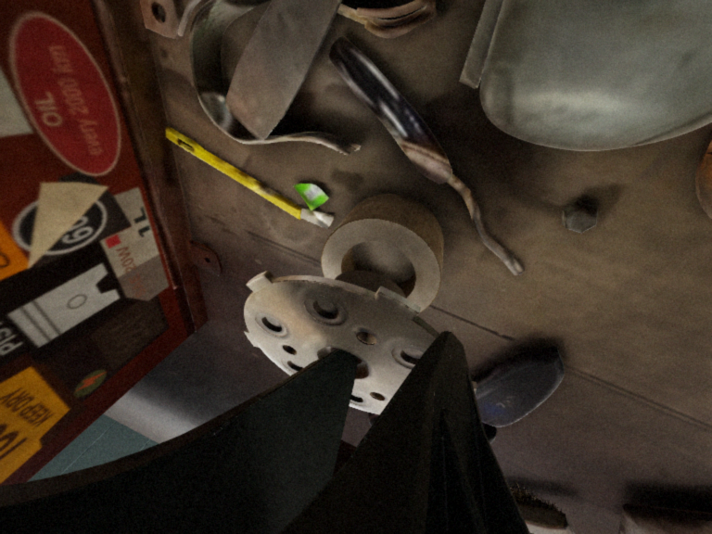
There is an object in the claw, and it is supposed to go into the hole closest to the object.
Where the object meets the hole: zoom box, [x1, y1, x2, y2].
[280, 220, 460, 400]
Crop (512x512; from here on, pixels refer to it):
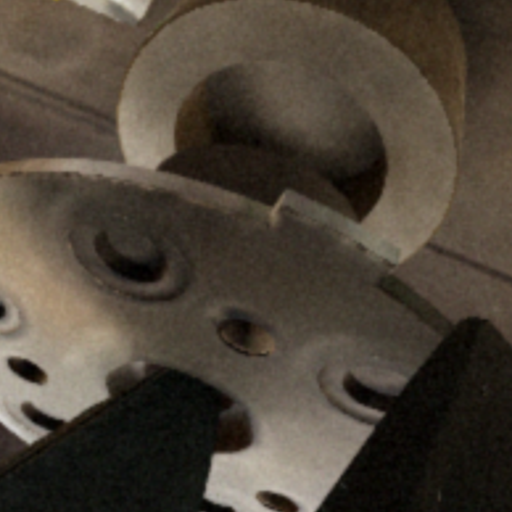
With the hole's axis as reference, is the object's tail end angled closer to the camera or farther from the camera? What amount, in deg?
Farther, 7°
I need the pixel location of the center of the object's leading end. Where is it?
(251, 227)
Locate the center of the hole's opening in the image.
(276, 158)
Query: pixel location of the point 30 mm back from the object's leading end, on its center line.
(203, 348)
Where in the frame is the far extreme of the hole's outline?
(245, 230)
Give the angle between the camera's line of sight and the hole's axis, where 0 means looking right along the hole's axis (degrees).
38°
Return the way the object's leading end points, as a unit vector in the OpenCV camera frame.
[0.33, -0.63, 0.70]
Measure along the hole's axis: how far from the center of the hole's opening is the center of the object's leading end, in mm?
26.4 mm
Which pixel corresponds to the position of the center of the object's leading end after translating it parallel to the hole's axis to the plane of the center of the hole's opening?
(280, 157)
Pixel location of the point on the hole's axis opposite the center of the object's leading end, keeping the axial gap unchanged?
(246, 228)
